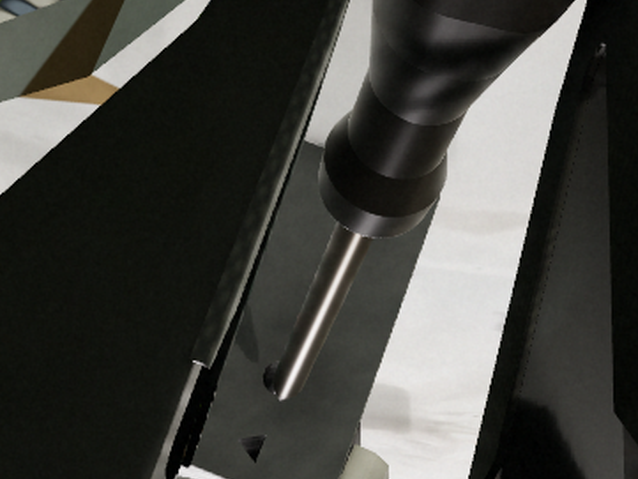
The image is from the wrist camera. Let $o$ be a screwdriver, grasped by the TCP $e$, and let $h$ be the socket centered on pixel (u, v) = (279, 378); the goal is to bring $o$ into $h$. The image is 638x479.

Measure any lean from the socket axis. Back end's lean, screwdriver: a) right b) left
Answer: a
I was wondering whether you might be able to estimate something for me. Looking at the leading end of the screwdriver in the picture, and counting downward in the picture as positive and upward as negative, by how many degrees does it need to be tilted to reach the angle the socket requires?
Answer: -8.7°
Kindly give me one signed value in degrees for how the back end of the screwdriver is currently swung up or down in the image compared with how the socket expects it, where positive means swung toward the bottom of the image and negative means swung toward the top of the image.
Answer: -8.7°
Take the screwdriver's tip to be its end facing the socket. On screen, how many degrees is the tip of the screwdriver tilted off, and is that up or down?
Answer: 8.7°, down
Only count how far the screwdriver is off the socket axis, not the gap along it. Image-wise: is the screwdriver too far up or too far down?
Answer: Too far down
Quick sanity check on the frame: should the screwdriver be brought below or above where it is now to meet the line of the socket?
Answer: Above
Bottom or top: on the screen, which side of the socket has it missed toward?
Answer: bottom
